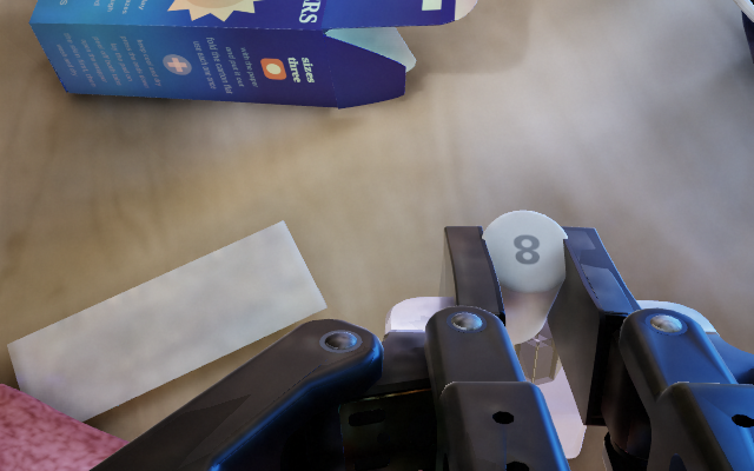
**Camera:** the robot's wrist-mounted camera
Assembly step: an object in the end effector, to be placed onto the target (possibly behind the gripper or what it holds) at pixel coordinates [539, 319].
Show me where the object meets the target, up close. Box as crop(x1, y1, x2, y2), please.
crop(390, 170, 630, 410)
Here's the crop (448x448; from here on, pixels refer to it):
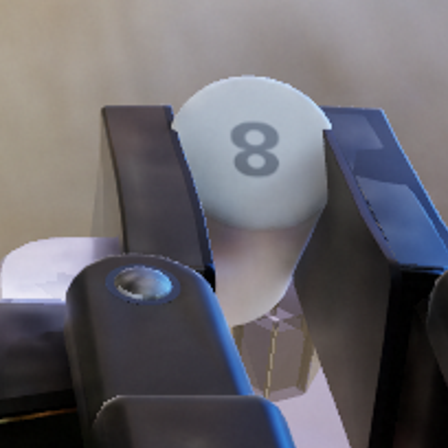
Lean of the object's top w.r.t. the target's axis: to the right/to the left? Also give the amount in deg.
right, 7 degrees
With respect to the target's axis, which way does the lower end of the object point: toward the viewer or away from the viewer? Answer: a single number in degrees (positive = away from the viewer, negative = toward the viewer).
2
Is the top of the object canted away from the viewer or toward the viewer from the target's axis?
toward
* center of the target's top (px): [279, 278]
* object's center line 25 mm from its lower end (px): [251, 160]
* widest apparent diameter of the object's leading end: 158 px
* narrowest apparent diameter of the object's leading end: 142 px
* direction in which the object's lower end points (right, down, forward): [-0.01, 0.45, 0.89]
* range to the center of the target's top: 19.6 cm
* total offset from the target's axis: 7.5 mm
